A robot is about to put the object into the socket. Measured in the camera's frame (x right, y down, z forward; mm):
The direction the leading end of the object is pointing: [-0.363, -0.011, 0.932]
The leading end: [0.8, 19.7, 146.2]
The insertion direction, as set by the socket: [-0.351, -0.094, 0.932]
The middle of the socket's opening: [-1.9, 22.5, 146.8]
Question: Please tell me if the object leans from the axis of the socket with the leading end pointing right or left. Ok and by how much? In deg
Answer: Left, 1°

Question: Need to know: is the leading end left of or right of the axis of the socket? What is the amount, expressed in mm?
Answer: Right, 2.5 mm

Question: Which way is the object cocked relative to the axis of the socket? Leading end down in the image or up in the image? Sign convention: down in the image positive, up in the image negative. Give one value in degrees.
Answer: +5

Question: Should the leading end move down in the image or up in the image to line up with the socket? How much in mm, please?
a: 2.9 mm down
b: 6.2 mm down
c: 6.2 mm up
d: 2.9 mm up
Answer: a
